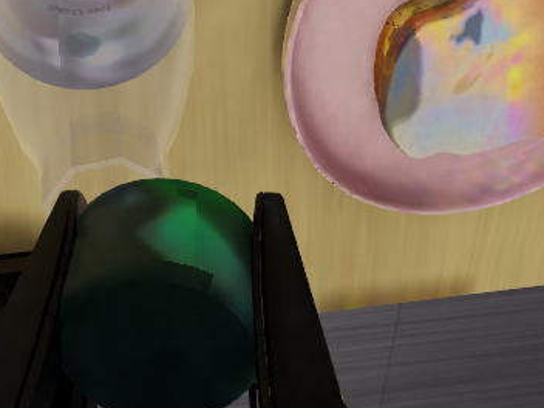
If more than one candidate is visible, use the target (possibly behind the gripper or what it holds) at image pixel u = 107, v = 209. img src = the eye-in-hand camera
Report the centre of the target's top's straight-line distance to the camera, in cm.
15.0 cm

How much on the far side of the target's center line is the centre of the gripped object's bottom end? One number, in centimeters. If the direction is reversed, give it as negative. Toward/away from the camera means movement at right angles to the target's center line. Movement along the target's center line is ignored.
-0.75

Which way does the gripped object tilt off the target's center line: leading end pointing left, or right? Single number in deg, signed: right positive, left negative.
+11

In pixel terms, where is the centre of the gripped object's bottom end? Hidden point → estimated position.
[165, 259]

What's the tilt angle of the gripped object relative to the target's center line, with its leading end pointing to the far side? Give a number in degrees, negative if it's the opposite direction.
+4

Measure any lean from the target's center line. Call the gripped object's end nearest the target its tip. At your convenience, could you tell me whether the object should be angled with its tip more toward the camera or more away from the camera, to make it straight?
Toward

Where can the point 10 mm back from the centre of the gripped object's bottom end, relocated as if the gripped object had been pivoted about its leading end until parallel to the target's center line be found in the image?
[174, 309]

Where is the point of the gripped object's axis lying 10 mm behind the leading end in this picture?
[161, 307]

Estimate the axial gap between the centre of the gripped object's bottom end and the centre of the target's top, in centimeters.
2.20 cm

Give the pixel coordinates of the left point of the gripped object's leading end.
[67, 261]

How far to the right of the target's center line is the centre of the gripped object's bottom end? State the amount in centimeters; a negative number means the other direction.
+0.88

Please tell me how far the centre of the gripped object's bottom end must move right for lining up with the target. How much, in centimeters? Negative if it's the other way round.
-0.88

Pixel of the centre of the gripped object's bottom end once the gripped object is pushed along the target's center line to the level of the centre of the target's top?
[149, 171]
